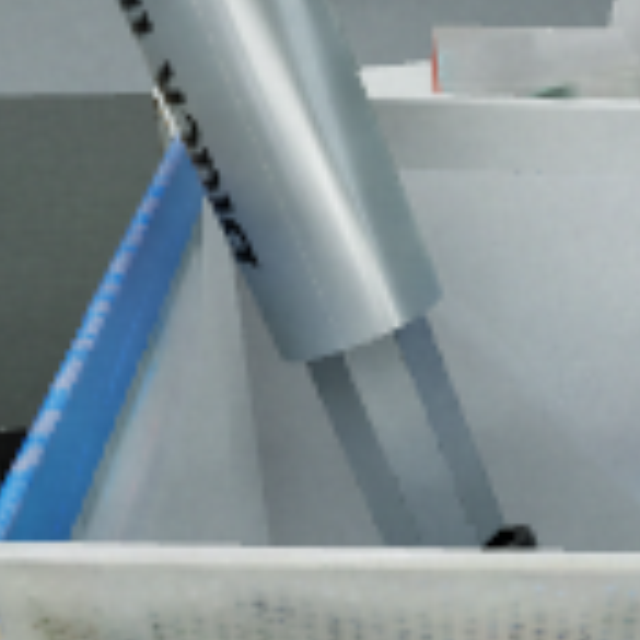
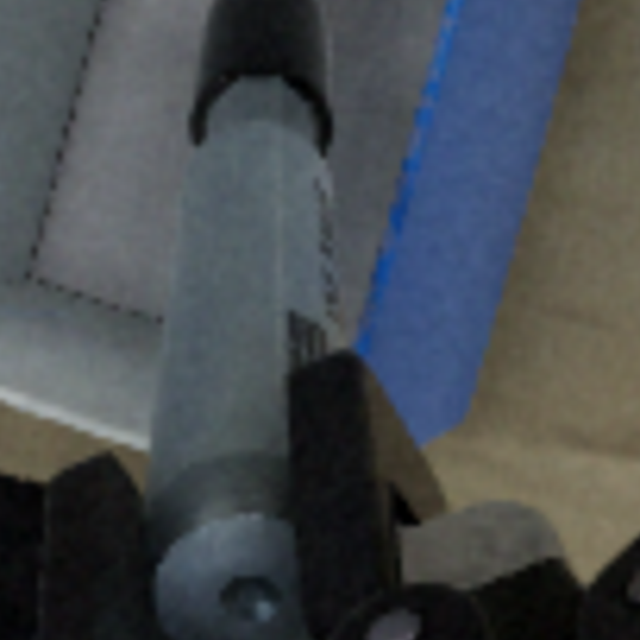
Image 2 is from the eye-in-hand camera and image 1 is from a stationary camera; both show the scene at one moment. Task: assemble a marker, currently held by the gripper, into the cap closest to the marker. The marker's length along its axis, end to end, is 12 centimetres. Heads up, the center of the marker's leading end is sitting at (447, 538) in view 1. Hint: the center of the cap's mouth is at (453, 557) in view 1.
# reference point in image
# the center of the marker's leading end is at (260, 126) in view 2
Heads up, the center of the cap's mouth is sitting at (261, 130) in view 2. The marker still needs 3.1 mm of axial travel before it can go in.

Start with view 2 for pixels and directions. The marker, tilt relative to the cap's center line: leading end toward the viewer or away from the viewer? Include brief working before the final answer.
Leading end at (260, 126)
50 mm back along its center line: (258, 271)
If it were straight, that would be at (248, 336)
The difference has a component of 60.6 px toward the viewer
At about 6.35 px/mm, that's 60.6 / 6.35 = 9.5 mm
Its back end leans asin(9.5 / 50) = 11° that way, so its leading end points away from the viewer
Answer: Away
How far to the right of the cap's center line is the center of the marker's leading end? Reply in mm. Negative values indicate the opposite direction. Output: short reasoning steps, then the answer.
Leading end at (260, 126), cap at (261, 130)
Gap along the axis ≈ 3.1 mm
Pushed straight in, it lands at (260, 115)
Its miss has a component of 1.4 px to the left
Scale that way ≈ 6.54 px/mm
Offset = 1.4 / 6.54 = 0.2 mm
Answer: -0.2
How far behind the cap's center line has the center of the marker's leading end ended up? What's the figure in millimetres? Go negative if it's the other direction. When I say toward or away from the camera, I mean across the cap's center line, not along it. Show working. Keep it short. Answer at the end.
View 2: leading end at (260, 126), cap at (261, 130)
View 1: leading end at (447, 538), cap at (453, 557)
Let g be the gap along the axis, d the offset away from view 2's camera, and s the offset to the right in view 2
s ≈ -0.2 mm
In view 2 it looks -0.6 mm out along the axis: 0.53 g + 0.85 d = -0.6
In view 1 it looks 2.5 mm out along the axis: 0.98 g + 0.19 d + 0.01 s = 2.5
Solving: g = 3.1 mm, d = -2.6 mm
Answer: -2.6
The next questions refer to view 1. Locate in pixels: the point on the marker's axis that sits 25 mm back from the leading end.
(372, 360)
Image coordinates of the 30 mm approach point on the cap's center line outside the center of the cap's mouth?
(370, 341)
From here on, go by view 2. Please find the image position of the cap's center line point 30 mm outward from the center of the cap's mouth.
(255, 246)
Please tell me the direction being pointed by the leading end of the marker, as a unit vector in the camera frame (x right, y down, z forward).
[0.03, -0.31, 0.95]
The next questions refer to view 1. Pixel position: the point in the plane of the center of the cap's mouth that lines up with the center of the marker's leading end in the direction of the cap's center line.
(455, 560)
